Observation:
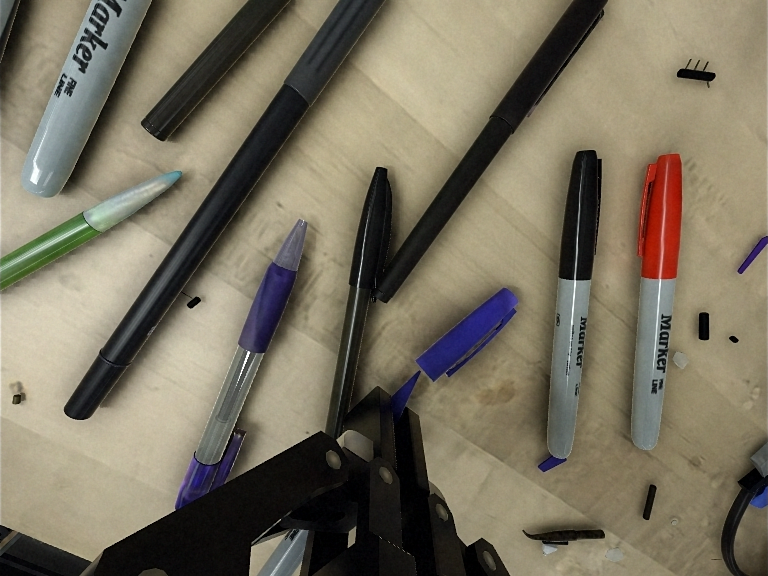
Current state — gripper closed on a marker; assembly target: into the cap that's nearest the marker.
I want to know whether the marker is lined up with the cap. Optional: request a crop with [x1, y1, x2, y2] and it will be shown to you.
[370, 340, 470, 440]
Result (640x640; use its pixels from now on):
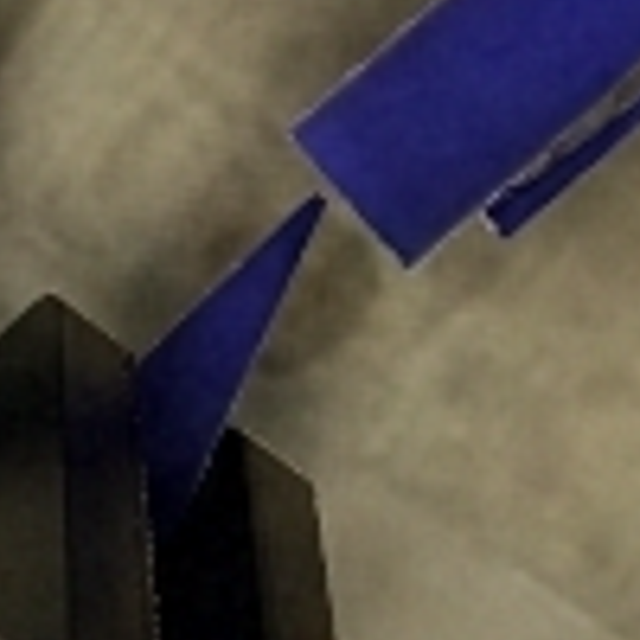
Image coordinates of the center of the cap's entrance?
(347, 201)
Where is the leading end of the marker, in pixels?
(320, 196)
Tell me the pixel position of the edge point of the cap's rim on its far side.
(347, 201)
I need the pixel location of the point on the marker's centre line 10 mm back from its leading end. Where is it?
(227, 327)
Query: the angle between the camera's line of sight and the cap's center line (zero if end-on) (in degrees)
90
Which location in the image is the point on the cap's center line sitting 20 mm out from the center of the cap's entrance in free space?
(110, 409)
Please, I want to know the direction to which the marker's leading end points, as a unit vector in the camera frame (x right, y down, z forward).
[0.60, -0.79, 0.13]
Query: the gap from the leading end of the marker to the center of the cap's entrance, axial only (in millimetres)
1.1
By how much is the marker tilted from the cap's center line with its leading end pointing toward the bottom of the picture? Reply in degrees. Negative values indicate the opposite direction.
-13
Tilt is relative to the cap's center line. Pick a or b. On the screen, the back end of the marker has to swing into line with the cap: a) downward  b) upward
b
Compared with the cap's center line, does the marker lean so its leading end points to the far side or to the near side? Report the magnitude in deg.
1 degree to the far side
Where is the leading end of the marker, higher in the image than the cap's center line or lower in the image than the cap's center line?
Higher
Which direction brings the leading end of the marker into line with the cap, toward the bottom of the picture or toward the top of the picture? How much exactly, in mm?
1.3 mm down
